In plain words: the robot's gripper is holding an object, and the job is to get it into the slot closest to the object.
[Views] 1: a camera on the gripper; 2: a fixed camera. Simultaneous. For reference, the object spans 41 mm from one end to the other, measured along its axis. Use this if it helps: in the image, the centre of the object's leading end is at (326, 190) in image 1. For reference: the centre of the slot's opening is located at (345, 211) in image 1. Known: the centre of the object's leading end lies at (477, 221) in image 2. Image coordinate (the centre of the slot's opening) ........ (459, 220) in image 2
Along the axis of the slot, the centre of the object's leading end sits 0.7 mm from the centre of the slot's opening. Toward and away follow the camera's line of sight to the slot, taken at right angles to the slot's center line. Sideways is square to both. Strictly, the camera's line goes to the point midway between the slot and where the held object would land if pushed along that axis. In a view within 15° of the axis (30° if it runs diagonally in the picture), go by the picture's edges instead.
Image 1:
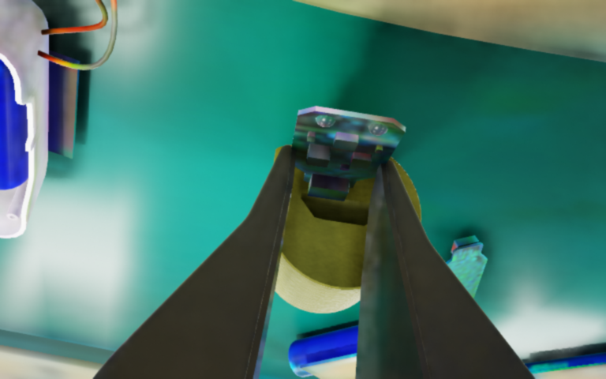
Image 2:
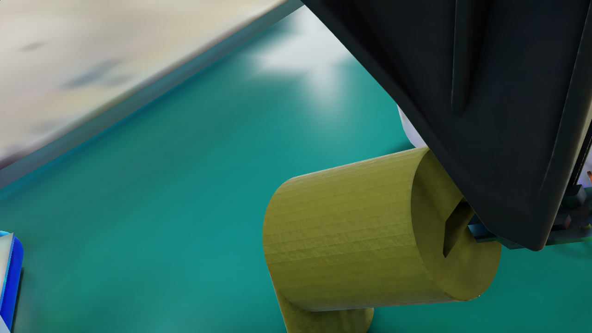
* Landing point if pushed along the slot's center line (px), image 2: (475, 222)
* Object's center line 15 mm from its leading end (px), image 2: (535, 213)
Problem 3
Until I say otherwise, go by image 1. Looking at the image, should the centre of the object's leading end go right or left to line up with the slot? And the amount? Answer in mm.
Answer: 6 mm right
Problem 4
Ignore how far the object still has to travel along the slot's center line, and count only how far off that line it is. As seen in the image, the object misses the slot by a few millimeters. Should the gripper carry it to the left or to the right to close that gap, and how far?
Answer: To the right, 6 mm
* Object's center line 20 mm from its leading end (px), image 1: (338, 161)
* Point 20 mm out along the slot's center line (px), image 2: (537, 208)
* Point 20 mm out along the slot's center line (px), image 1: (360, 186)
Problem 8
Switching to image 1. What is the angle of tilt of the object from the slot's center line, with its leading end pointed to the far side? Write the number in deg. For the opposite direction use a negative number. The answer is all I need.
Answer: -1
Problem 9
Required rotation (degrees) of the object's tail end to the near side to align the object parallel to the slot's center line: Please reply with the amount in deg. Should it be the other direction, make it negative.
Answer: 1
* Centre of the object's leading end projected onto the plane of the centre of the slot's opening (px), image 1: (326, 191)
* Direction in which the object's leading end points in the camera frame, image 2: [-0.71, 0.17, 0.68]
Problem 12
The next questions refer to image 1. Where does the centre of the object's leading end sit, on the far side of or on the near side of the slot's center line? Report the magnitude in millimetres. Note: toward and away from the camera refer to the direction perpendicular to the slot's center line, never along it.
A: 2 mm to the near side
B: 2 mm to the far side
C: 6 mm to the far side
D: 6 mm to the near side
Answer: B
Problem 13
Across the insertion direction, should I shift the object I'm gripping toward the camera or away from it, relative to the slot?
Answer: I should shift it toward the camera.
